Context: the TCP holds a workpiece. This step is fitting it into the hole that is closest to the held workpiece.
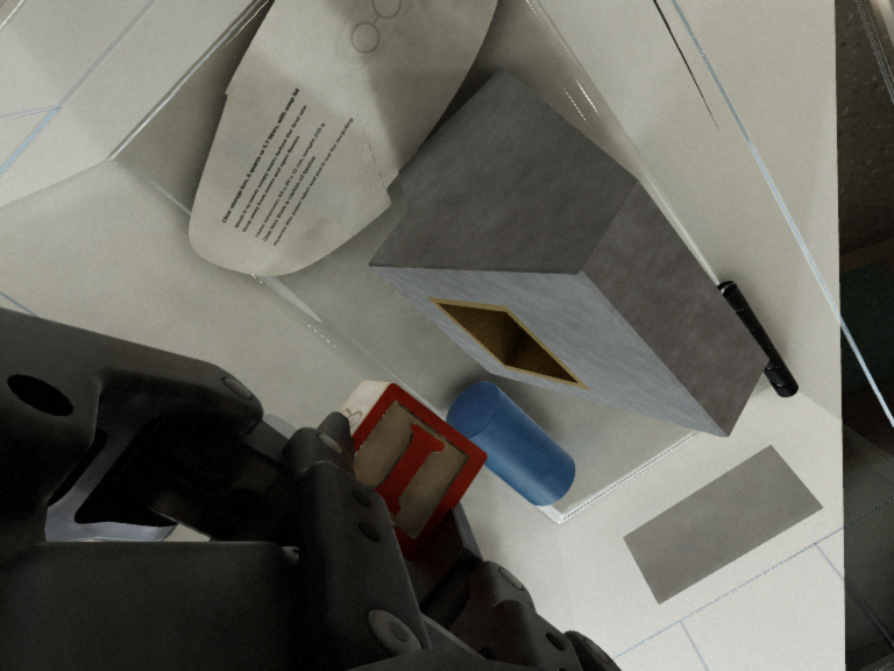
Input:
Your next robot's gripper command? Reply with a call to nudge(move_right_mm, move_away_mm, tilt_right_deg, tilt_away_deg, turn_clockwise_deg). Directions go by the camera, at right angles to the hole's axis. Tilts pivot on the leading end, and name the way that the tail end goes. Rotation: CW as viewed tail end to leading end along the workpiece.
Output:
nudge(7.8, 7.6, 1, 1, 15)
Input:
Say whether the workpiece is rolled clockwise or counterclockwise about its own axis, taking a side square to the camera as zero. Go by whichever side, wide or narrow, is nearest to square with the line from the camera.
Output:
Clockwise
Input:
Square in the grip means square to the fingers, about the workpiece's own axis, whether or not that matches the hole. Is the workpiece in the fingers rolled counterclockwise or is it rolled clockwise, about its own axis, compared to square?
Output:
Clockwise
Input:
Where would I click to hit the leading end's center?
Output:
[422, 414]
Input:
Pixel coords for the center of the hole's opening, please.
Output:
[505, 341]
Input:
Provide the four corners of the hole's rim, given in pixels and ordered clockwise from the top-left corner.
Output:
[437, 302], [505, 311], [579, 383], [505, 365]
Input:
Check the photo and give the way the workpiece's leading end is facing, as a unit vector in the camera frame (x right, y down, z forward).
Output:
[0.56, -0.79, 0.24]
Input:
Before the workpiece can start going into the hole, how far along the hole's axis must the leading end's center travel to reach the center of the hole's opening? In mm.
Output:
30 mm
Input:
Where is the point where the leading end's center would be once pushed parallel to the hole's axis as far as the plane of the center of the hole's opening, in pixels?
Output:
[485, 319]
